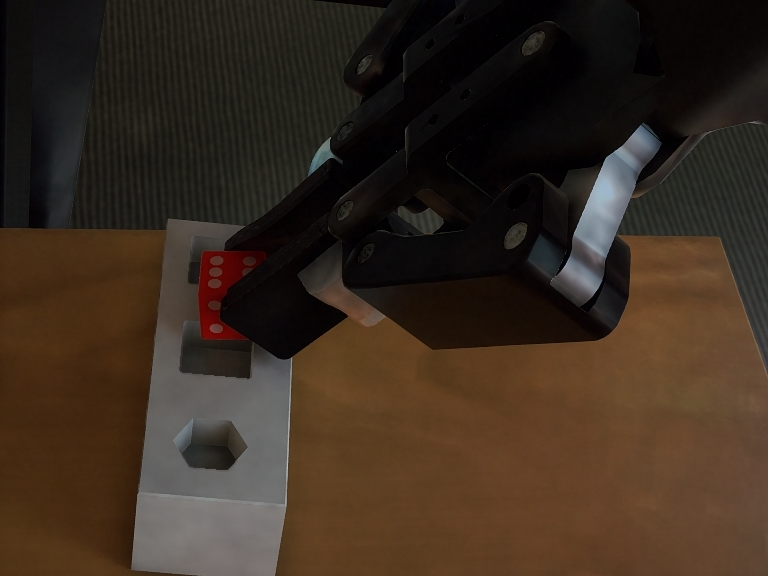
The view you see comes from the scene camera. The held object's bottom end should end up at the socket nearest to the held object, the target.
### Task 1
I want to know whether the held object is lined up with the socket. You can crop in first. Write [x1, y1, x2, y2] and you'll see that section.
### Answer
[120, 220, 320, 420]
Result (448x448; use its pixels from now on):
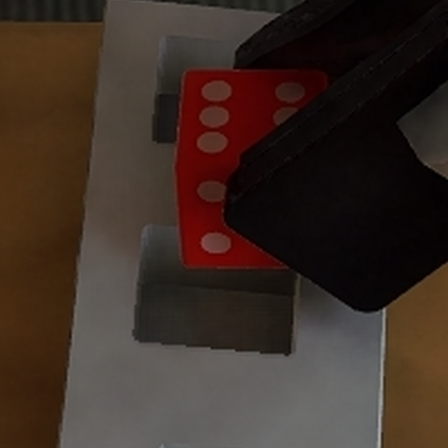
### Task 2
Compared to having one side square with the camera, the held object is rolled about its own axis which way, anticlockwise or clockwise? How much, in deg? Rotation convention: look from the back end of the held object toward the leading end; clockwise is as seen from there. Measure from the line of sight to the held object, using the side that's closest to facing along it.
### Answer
Clockwise, 5°
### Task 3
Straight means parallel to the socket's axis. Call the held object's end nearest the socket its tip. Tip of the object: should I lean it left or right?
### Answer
Left.
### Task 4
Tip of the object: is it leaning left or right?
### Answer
Right.
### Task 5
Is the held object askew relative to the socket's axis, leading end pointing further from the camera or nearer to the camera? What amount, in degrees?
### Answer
0°
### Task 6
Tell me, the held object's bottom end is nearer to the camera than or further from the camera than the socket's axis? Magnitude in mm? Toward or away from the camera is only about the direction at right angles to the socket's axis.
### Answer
Further, 7.1 mm
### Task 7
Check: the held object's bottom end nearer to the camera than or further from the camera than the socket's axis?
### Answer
Further
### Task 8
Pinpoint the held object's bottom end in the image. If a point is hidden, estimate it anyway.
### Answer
(257, 219)
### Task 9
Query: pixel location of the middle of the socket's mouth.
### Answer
(218, 289)
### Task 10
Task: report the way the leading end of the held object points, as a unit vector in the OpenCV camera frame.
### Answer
[-0.01, 0.71, 0.70]
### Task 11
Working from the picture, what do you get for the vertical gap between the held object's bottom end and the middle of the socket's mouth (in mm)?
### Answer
3.6 mm
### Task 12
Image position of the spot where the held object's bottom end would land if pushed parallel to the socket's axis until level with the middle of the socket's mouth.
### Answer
(254, 243)
